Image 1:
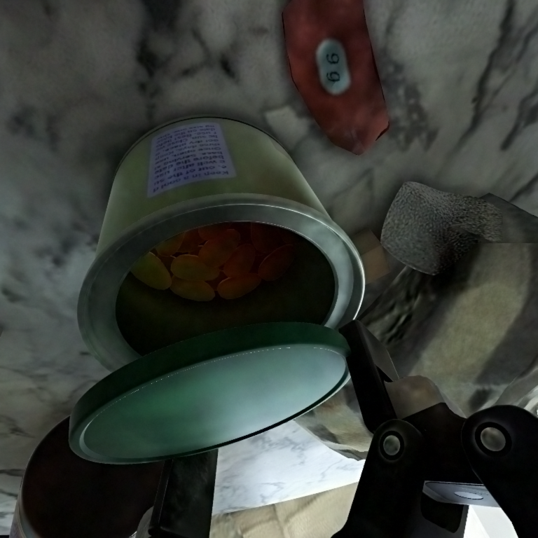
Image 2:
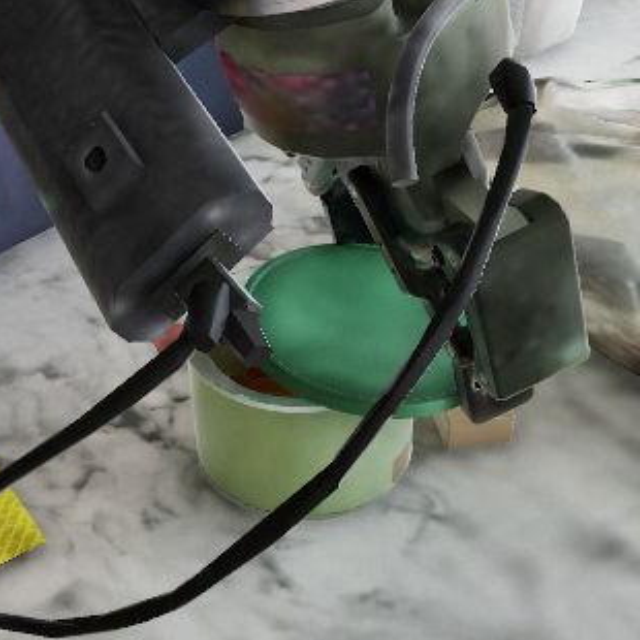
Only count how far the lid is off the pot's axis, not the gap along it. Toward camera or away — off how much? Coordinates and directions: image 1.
24.6 mm away from the camera.

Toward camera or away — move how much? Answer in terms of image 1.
24.6 mm toward the camera.

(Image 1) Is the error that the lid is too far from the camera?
Yes

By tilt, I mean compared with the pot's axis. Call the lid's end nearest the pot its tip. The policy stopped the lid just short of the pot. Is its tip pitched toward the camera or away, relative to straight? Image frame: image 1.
Its tip is pitched toward the camera.

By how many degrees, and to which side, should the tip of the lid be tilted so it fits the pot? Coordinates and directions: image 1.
4° to the right

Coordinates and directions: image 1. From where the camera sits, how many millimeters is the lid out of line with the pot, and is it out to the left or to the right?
7.2 mm, to the left

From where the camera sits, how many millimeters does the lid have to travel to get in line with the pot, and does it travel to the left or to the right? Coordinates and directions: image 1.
7.2 mm, to the right

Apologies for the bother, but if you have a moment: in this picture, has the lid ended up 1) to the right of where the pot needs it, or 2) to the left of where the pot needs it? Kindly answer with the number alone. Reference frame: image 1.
2
